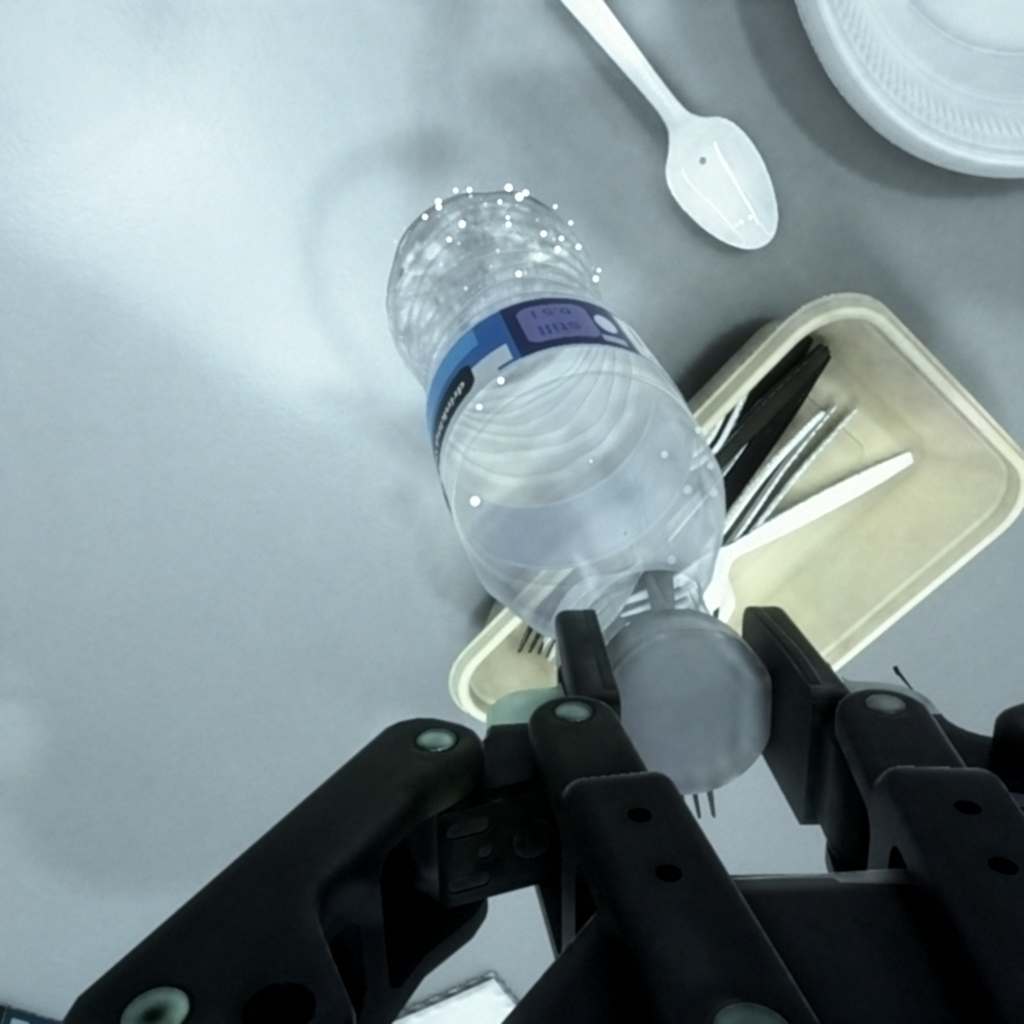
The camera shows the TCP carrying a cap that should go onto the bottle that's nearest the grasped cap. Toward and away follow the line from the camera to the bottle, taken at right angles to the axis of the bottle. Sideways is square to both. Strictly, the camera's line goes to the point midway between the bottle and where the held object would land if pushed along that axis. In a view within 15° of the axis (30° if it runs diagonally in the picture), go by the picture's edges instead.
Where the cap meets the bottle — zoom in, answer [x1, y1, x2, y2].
[530, 520, 800, 790]
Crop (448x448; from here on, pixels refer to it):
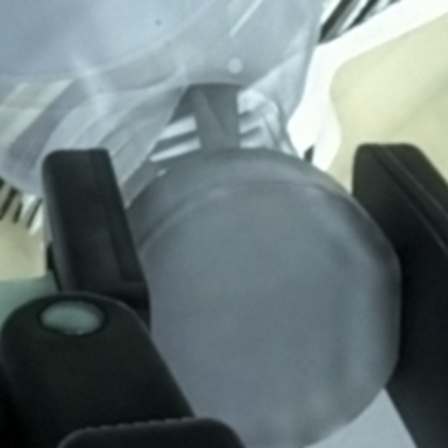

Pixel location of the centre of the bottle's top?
[214, 219]

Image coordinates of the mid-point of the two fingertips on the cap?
[226, 226]

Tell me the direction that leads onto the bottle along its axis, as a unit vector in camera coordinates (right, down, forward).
[-0.20, -0.56, 0.80]

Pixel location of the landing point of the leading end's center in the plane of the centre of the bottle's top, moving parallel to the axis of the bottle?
[211, 220]

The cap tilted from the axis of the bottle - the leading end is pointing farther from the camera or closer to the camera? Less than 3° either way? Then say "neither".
Farther

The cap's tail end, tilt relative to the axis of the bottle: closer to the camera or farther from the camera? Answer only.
Closer
